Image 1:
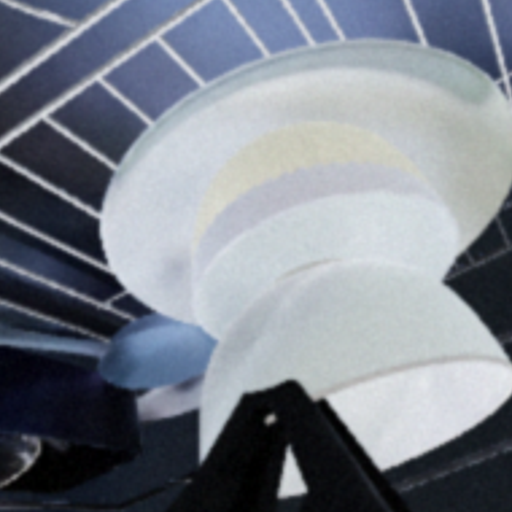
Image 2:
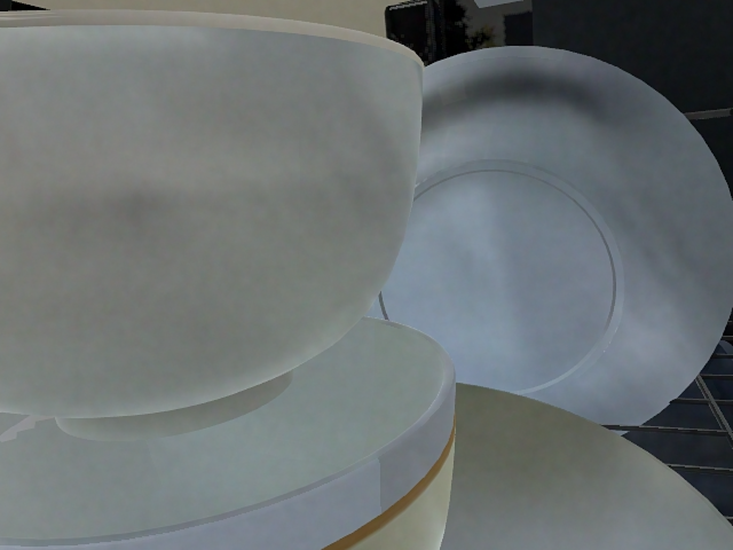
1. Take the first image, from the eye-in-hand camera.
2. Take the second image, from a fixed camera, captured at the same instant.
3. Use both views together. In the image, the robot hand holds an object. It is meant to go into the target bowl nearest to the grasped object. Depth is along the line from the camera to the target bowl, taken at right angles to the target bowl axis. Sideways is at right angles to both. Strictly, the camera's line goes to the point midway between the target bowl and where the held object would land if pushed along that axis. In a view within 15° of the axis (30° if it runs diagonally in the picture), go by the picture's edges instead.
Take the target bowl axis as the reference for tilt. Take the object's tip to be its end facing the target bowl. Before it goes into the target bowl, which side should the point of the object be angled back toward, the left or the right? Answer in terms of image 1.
It should be angled back toward the right.
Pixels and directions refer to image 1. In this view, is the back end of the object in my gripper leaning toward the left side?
No
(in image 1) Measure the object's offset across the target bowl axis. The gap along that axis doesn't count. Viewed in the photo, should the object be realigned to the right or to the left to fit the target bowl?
Right
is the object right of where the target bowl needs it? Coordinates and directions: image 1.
no
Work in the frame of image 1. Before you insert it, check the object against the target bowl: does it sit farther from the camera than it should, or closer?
Farther
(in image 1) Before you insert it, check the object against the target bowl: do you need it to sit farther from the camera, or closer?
Closer
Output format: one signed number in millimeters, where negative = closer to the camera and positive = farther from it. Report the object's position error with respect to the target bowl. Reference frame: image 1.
1.1
